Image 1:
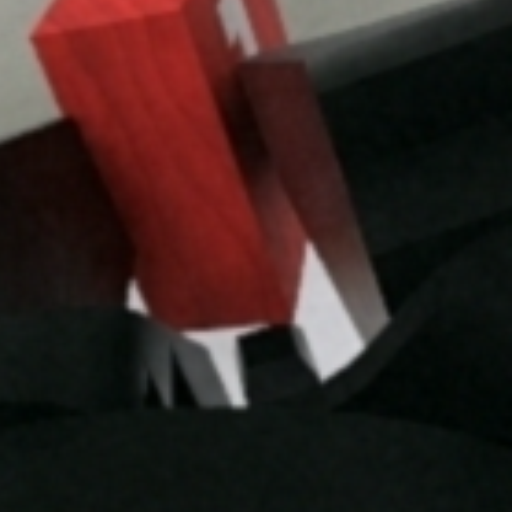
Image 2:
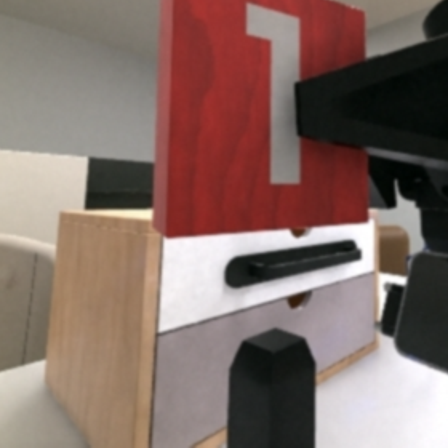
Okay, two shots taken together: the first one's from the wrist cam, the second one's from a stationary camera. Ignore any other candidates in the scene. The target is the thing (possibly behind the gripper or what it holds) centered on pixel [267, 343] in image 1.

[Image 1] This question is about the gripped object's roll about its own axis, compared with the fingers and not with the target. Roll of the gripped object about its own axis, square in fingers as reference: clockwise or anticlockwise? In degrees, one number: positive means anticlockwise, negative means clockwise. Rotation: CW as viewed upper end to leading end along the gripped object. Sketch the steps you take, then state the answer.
Across its leading end, its midline runs from (186,245) to (310,228)
Square in the fingers, that would run from (185,254) to (310,218)
So it's rolled about 14° clockwise
Answer: -14
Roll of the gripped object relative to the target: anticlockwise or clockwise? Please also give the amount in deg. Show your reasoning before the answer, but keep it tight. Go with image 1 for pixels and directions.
Across its leading end, its midline runs from (186,245) to (310,228)
Matched to the target, that would run from (185,254) to (310,219)
So it's rolled about 13° clockwise
Answer: clockwise, 13°
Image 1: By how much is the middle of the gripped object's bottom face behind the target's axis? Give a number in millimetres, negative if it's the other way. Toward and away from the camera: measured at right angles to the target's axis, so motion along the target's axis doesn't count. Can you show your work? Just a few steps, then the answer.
Image 1: leading end at (247,237), target at (267,343)
Image 2: leading end at (265,225), target at (273,338)
Let g be the gap along the axis, d the offset away from image 1's camera, and s the offset to the right in image 1
s ≈ 2.9 mm
In image 1 it looks 15.8 mm out along the axis: 0.73 g + 0.68 d - 0.01 s = 15.8
In image 2 it looks 20.9 mm out along the axis: 0.94 g - 0.25 d + 0.25 s = 20.9
Solving: g = 21.5 mm, d = 0.2 mm
Answer: 0.2
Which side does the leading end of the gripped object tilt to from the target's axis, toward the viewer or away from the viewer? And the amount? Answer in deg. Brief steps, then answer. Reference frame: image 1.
If it were straight, the gripped object would be seen about 53° from end-on
It's seen about 54° from end-on
Its upper end leans 54 - 53 = 1° away from the viewer, so its leading end points toward the viewer
Answer: toward, 1°
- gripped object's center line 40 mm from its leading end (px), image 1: (162,2)
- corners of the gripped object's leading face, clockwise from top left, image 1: (210,168), (323,150), (294,323), (157,337)
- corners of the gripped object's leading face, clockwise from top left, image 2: (151,228), (323,217), (369,223), (165,239)
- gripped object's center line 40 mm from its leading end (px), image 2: (267,39)
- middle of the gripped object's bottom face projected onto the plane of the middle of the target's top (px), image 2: (262,335)
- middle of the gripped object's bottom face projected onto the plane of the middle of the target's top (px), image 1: (284,336)
